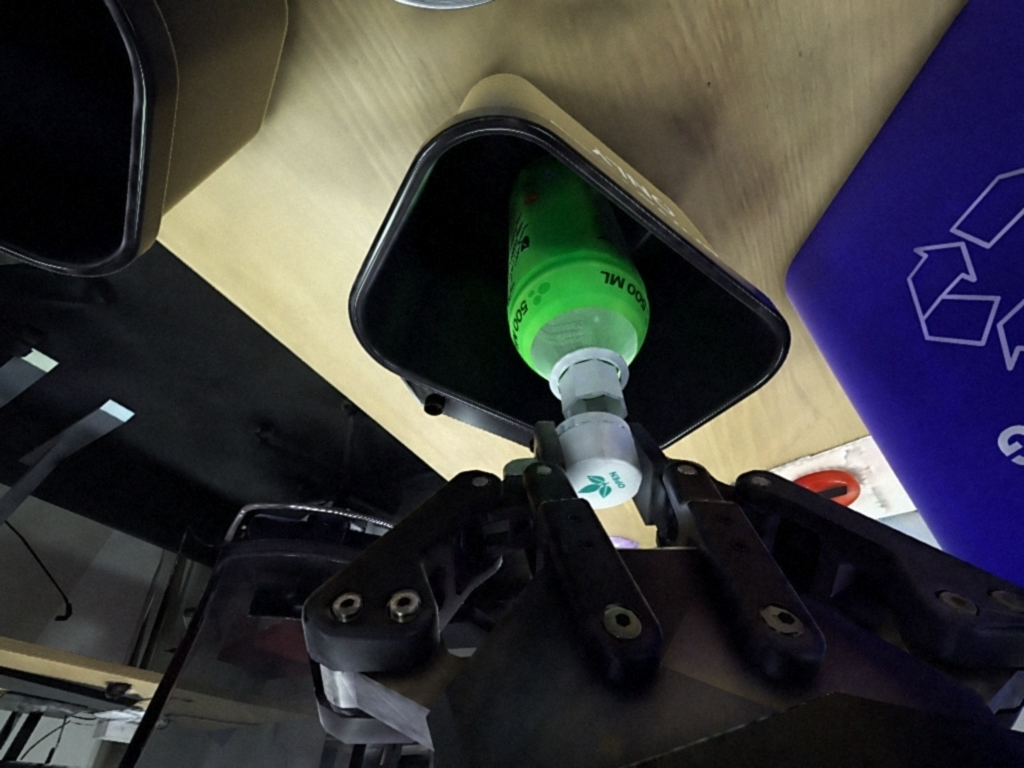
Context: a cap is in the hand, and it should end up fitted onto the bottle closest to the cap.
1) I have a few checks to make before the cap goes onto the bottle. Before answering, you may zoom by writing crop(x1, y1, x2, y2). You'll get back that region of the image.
crop(490, 370, 670, 550)
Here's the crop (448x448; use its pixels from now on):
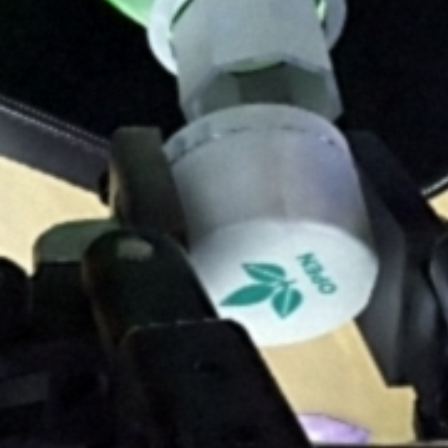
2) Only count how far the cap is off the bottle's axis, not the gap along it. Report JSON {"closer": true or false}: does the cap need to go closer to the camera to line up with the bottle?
{"closer": true}
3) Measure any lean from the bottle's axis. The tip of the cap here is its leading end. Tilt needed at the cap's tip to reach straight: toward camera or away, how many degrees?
Toward, 2°
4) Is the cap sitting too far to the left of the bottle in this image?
Yes
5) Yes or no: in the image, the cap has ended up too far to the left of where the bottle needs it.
Yes
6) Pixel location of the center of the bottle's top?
x=261, y=108
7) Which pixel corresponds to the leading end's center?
x=249, y=171
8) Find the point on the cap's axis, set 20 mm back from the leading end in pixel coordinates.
x=270, y=284
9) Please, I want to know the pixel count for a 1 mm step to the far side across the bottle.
4.4
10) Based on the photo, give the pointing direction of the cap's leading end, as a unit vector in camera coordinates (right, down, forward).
[-0.01, -0.67, 0.75]
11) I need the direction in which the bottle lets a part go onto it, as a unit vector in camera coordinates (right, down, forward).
[0.00, -0.69, 0.72]
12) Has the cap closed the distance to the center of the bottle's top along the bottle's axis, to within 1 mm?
no
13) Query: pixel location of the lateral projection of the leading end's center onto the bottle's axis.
x=269, y=148
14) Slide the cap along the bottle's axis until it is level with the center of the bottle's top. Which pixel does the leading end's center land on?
x=242, y=132
